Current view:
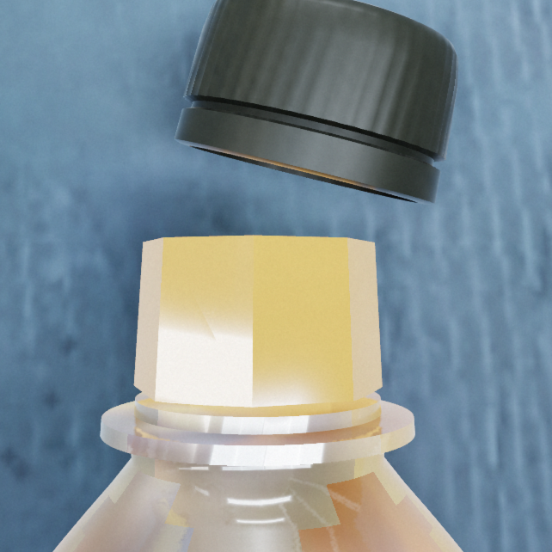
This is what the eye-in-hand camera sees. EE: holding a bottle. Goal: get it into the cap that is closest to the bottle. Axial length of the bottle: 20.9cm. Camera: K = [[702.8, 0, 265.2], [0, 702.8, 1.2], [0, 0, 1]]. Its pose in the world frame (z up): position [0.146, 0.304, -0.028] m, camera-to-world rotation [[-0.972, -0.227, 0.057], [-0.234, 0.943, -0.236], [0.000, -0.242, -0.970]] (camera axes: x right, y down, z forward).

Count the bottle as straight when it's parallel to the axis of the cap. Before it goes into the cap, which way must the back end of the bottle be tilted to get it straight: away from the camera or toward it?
The back end must be tilted 7.2° away from the camera.
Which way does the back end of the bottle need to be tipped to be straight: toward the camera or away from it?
The back end needs to be tipped away from the camera.
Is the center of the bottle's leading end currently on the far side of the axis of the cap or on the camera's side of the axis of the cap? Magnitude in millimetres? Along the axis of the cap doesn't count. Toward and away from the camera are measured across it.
Can't tell exactly from this view: probably between 4 mm to the camera's side and 12 mm to the far side. I'd look again from closer, or from another side.
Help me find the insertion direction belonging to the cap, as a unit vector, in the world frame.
[0.00, -1.00, -0.01]
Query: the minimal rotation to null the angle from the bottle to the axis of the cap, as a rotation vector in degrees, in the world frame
[-7, 0, -14]
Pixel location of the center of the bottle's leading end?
(258, 241)
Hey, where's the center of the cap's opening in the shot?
(301, 173)
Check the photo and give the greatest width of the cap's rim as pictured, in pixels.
235
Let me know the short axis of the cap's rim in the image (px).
6
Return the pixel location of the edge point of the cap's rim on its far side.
(299, 175)
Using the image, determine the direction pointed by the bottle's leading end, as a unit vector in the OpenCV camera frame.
[0.00, -0.93, 0.37]
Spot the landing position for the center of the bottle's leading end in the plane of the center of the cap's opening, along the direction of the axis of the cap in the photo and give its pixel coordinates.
(275, 166)
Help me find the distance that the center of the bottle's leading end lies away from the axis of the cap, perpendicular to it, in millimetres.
4
